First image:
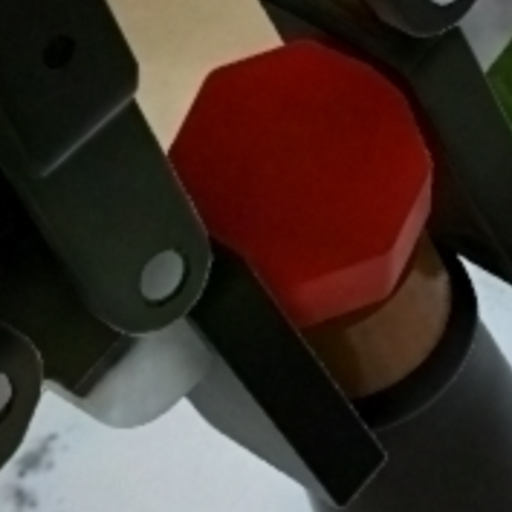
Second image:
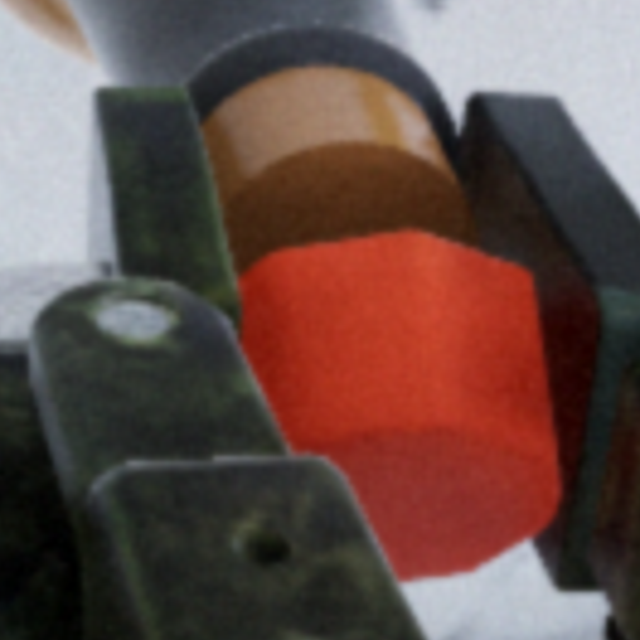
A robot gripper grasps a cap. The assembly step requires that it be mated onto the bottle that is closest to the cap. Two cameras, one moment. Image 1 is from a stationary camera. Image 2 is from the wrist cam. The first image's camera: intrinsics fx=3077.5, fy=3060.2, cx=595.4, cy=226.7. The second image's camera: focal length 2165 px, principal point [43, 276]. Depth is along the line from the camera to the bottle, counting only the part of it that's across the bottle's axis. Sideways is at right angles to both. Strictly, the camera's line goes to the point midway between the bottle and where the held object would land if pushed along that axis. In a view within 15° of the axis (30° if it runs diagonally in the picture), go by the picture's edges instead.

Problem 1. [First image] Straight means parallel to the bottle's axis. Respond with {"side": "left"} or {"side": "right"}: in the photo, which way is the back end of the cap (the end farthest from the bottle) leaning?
{"side": "right"}
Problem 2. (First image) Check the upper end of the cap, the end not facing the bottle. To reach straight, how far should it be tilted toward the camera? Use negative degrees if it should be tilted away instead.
-25°
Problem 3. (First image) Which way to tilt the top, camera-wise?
Away from the camera.
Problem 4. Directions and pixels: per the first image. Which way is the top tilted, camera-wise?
Toward the camera.
